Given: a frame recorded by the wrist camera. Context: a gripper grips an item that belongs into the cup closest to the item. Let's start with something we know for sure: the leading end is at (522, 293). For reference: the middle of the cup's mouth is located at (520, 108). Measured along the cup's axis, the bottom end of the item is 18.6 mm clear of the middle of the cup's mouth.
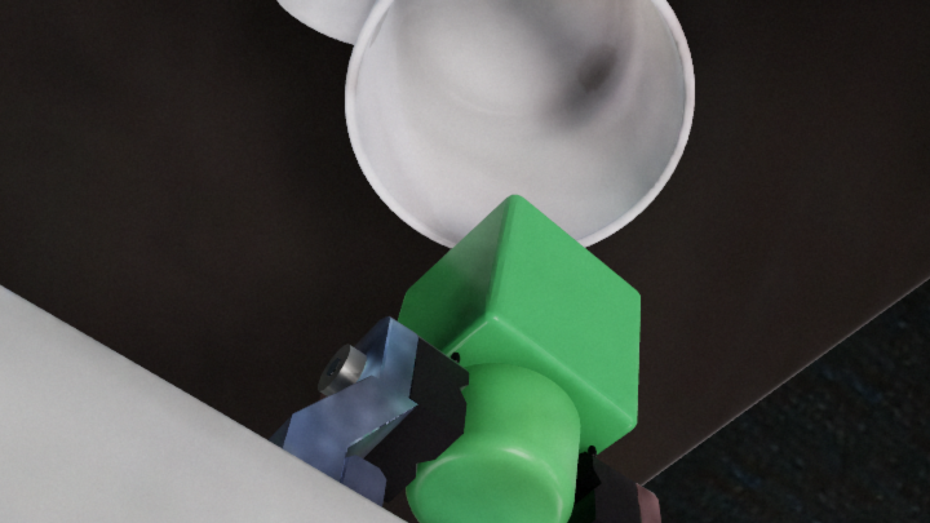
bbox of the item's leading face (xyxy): [402, 186, 646, 386]
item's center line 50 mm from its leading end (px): (489, 492)
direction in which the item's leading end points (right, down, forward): [0.08, -0.64, 0.76]
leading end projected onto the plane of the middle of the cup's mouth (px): (520, 242)
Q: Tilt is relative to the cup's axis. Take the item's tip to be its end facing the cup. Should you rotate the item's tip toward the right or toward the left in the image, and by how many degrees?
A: Toward the left, 8°
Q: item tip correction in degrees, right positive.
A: -8
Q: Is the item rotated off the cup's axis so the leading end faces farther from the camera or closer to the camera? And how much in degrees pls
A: closer, 4°
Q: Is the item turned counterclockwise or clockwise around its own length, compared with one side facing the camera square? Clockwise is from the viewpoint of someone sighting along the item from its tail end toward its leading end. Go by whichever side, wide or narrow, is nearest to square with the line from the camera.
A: clockwise
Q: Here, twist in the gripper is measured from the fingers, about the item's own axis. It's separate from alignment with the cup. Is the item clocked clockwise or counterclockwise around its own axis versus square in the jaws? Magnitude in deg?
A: clockwise, 1°
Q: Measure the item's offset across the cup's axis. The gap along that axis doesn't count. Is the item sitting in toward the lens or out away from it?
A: out
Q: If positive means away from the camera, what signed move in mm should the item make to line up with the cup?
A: -27.6 mm
